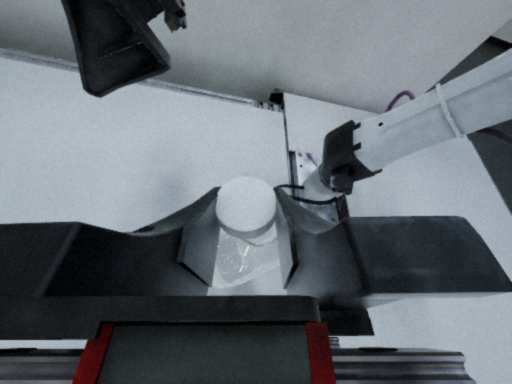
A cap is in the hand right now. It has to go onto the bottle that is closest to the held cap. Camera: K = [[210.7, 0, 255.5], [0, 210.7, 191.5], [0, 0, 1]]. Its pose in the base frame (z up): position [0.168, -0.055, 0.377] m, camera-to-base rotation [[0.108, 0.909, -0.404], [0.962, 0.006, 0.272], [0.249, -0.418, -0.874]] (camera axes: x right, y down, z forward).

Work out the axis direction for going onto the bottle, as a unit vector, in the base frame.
[0.00, 0.00, -1.00]
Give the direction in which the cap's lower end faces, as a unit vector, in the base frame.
[0.13, 0.25, -0.96]
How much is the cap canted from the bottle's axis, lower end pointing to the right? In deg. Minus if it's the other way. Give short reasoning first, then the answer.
Lower end at (246, 210)
10 mm back along its center line: (245, 203)
If it were straight, that would be at (250, 204)
The difference has a component of 4.2 px to the left
At about 1.59 px/mm, that's 4.2 / 1.59 = 2.6 mm
Its rear end leans asin(2.6 / 10) = 15° that way, so its lower end points to the right
Answer: 15
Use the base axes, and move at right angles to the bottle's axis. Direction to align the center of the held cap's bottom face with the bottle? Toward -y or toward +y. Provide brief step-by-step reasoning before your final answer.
Move to the right ≈ 17.4 mm, along [0.11, 0.99, 0.00]
Move toward the bottom of the picture ≈ -4.1 mm, along [0.99, -0.11, 0.00]
y: 17.4 × 0.99 + -4.1 × -0.11 = 17.7 mm
Answer: +y
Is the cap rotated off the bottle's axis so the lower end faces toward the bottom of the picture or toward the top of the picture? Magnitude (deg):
6° down
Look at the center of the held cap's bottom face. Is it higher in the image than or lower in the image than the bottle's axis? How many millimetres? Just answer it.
4.1 mm lower
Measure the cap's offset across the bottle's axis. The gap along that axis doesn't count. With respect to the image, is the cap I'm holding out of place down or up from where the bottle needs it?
down
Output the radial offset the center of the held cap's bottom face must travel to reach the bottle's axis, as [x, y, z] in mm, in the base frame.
[-2.2, 17.8, 0.0]
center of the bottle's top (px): (263, 216)
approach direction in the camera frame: [-0.25, 0.42, 0.87]
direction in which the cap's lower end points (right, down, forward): [0.02, 0.52, 0.86]
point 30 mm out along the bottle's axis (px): (276, 202)
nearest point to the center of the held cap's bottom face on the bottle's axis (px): (271, 207)
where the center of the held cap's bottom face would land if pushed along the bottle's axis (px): (240, 220)
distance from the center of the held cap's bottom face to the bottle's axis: 17.9 mm
